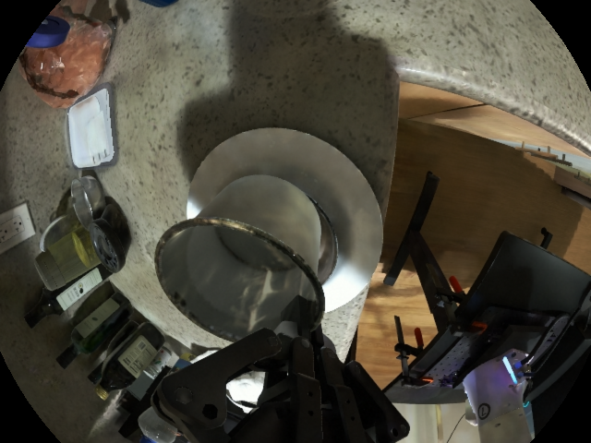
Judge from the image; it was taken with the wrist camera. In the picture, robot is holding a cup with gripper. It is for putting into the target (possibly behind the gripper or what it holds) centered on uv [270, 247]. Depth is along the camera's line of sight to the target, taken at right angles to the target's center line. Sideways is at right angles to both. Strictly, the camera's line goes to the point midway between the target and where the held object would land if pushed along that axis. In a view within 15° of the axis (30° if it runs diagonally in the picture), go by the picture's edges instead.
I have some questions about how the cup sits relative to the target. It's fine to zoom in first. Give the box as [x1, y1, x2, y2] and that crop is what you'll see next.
[50, 0, 390, 340]
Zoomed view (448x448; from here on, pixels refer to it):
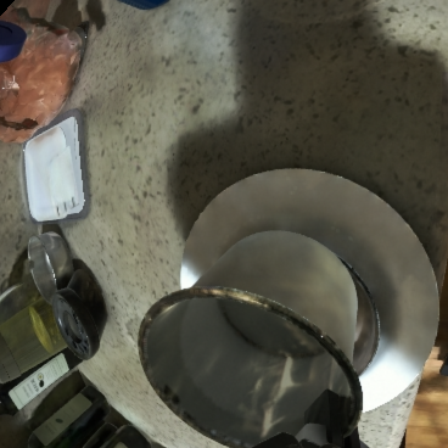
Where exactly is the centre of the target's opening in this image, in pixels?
(290, 326)
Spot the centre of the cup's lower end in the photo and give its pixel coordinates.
(283, 300)
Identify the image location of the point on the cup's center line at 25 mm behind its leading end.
(272, 323)
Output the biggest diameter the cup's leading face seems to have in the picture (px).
144
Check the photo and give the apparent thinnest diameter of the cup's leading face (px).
121
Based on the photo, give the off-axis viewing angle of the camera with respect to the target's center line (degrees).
36
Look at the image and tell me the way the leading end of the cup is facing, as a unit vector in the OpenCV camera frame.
[0.12, -0.48, 0.87]
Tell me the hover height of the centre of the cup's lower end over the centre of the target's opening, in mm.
25.2
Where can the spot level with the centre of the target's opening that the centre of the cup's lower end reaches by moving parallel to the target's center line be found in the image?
(296, 286)
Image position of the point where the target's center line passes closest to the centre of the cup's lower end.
(277, 344)
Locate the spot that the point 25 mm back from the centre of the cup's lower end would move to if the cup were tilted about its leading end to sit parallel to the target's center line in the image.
(266, 318)
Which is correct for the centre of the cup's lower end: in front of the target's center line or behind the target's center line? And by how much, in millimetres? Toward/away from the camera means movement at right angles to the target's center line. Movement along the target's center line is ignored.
30.5 mm in front
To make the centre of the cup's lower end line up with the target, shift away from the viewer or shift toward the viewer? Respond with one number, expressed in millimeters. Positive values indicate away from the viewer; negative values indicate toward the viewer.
30.5
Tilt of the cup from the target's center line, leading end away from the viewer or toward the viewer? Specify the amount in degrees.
0°
